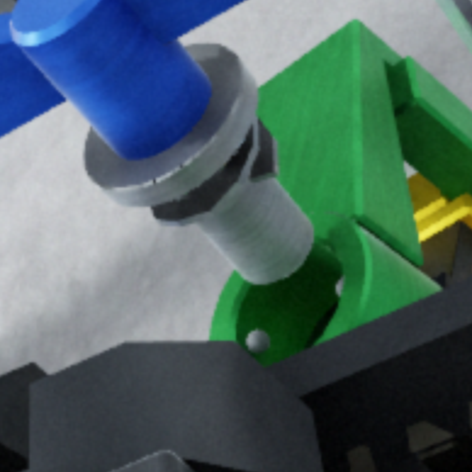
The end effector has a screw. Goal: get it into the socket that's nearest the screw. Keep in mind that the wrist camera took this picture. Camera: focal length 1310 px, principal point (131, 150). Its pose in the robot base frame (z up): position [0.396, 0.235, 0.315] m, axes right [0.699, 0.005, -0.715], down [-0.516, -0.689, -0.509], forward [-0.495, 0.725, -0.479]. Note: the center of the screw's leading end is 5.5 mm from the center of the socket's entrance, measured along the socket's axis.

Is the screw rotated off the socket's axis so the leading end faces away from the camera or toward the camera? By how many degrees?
Away, 5°

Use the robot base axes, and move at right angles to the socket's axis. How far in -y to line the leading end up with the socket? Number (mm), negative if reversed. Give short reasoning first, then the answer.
Move down in the image ≈ 5.3 mm, along [-0.82, -0.58, 0.00]
Move away from the camera ≈ 0.3 mm, along [-0.58, 0.82, 0.00]
y: 5.3 × -0.58 + 0.3 × 0.82 = -2.8 mm
=> 2.8

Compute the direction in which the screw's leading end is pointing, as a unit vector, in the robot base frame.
[-0.20, -0.03, -0.98]

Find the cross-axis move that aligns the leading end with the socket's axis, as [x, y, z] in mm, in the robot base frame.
[-4.5, -2.8, 0.0]

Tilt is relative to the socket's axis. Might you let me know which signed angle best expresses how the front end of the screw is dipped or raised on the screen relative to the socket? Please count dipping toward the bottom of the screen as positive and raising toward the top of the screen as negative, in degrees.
+11°

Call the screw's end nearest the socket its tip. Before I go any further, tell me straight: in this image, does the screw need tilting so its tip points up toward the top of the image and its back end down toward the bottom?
Yes

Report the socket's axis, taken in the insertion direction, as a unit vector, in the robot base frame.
[0.00, 0.00, -1.00]

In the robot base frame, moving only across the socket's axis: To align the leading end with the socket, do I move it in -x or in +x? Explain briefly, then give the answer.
Move down in the image ≈ 5.3 mm, along [-0.82, -0.58, 0.00]
Move away from the camera ≈ 0.3 mm, along [-0.58, 0.82, 0.00]
x: 5.3 × -0.82 + 0.3 × -0.58 = -4.5 mm
=> -x

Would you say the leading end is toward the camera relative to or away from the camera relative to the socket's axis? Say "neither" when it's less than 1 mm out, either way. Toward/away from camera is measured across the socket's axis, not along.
neither
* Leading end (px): (280, 254)
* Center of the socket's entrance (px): (283, 303)
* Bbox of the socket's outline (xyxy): [231, 239, 339, 369]
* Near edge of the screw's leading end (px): (305, 271)
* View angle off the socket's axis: 52°
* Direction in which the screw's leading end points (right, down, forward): [0.56, 0.62, 0.55]
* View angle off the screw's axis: 49°
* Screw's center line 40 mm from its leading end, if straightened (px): (65, 101)
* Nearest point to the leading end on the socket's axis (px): (257, 284)
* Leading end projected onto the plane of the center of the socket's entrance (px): (306, 272)
